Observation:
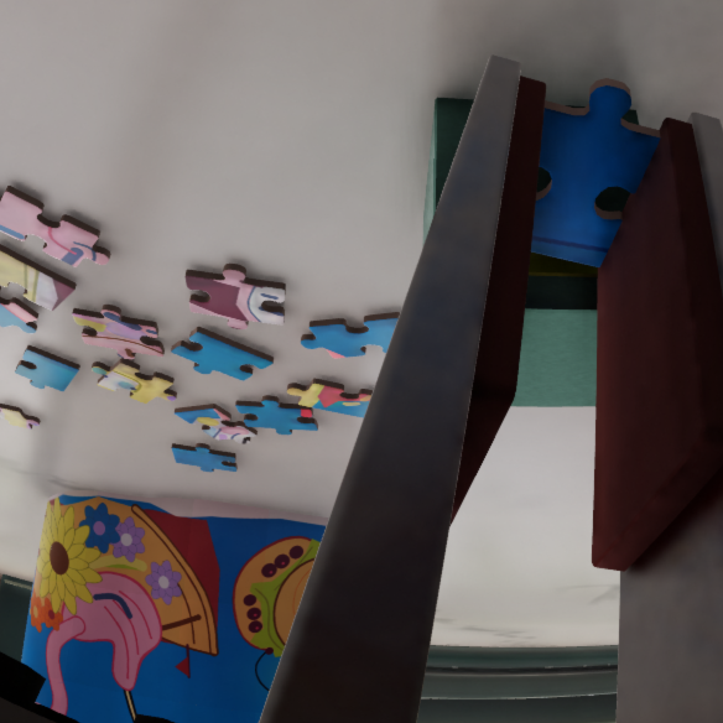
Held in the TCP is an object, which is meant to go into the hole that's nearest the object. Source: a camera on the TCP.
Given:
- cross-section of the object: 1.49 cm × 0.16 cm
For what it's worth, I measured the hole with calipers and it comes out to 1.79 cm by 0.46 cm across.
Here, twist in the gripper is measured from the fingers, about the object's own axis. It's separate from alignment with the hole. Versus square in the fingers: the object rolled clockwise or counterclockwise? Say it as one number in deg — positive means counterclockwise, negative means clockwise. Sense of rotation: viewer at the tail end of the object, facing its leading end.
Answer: 1.3

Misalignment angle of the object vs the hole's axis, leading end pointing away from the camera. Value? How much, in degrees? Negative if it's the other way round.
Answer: -12.3

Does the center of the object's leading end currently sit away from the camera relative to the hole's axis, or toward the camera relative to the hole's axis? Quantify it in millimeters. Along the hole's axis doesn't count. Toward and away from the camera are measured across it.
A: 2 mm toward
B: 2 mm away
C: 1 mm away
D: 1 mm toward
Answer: A

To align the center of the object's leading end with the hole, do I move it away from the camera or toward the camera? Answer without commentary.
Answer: away

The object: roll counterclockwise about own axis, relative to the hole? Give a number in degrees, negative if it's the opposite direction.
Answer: -8.9

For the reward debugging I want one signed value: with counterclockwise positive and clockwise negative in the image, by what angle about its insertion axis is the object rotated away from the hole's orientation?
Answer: -8.9°

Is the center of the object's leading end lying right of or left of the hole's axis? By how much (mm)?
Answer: 0 mm
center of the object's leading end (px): [547, 251]
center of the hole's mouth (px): [546, 257]
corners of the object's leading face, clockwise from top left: [488, 233], [605, 260], [605, 269], [487, 241]
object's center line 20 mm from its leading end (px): [601, 120]
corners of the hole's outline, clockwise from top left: [475, 239], [613, 244], [617, 274], [476, 270]
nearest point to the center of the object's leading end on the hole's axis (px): [552, 240]
